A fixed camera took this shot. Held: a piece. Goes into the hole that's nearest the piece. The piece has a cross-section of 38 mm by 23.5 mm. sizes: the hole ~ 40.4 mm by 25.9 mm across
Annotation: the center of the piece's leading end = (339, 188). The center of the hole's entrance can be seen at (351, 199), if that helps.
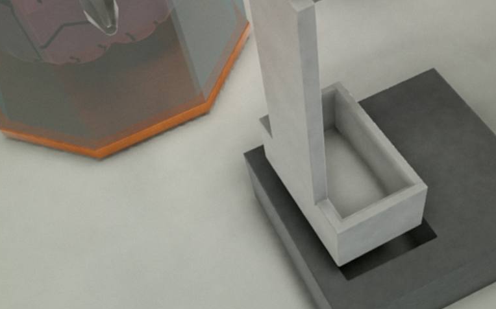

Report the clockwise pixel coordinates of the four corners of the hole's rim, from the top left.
(275, 165), (357, 128), (438, 236), (345, 282)
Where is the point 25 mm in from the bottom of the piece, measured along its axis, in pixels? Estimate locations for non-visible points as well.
(337, 126)
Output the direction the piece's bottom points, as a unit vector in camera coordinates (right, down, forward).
[0.12, 0.54, 0.83]
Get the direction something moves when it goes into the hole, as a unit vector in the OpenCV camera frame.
[0.14, 0.54, 0.83]
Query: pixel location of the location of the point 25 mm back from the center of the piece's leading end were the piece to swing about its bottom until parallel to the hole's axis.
(335, 125)
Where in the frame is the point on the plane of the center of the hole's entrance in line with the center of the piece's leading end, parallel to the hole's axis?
(340, 202)
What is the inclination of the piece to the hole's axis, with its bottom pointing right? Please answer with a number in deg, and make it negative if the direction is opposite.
-1.3
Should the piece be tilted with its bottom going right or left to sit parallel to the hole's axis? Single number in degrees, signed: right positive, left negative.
1.3
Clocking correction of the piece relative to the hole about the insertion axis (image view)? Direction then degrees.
CW 2.3 deg
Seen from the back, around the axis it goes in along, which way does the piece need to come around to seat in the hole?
Clockwise
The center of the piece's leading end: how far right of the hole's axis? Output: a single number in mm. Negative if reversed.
-3
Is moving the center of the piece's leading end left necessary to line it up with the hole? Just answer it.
no
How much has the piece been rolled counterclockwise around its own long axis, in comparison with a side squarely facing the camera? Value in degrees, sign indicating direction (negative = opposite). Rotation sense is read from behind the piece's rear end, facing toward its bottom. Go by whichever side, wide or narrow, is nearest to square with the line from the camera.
29.2
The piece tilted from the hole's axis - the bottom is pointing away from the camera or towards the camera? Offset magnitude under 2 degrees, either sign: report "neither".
neither
